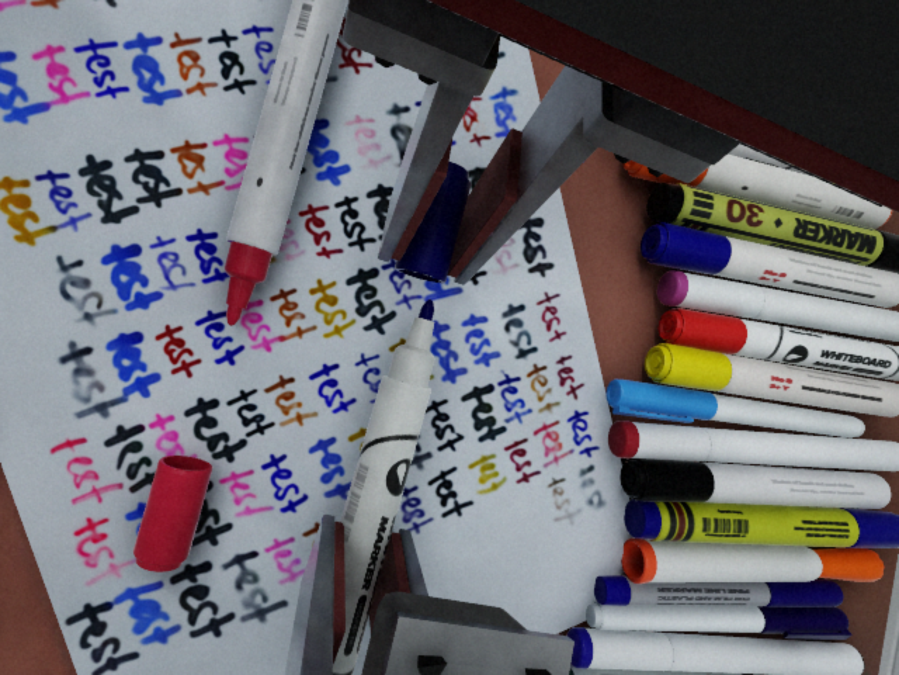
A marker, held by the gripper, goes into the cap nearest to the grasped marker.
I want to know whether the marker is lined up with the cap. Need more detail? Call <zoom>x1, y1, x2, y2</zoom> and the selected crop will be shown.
<zoom>330, 250, 490, 410</zoom>
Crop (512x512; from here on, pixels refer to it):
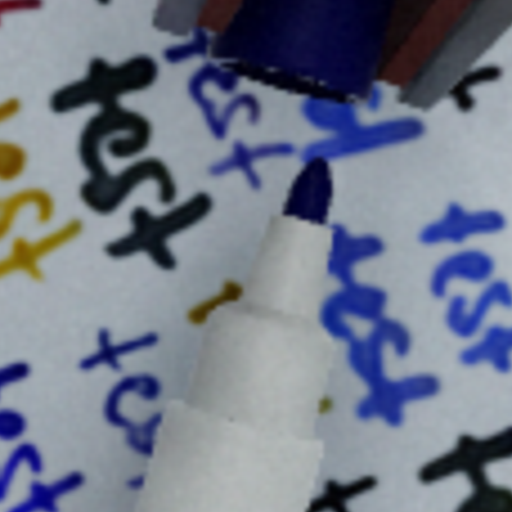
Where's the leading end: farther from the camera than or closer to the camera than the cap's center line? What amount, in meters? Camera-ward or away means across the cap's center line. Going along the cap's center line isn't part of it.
Unclear from this view: somewhere between 0.0090 m closer and 0.0070 m farther. A closer look or another angle would help.
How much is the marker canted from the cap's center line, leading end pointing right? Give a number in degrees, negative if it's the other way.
1
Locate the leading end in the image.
[321, 155]
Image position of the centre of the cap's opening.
[286, 82]
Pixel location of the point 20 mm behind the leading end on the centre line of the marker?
[265, 353]
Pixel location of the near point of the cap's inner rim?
[288, 74]
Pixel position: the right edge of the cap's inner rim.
[354, 101]
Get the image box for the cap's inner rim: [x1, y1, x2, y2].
[218, 61, 354, 102]
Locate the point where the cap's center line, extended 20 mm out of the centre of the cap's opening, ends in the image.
[232, 282]
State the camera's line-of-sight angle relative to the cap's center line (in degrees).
84
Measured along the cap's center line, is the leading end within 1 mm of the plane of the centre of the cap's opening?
No
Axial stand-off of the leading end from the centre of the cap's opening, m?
0.0058 m
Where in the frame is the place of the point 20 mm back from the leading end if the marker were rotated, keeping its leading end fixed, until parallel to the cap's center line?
[268, 353]
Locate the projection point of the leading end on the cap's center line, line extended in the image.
[271, 140]
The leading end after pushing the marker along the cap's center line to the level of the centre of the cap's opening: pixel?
[337, 98]
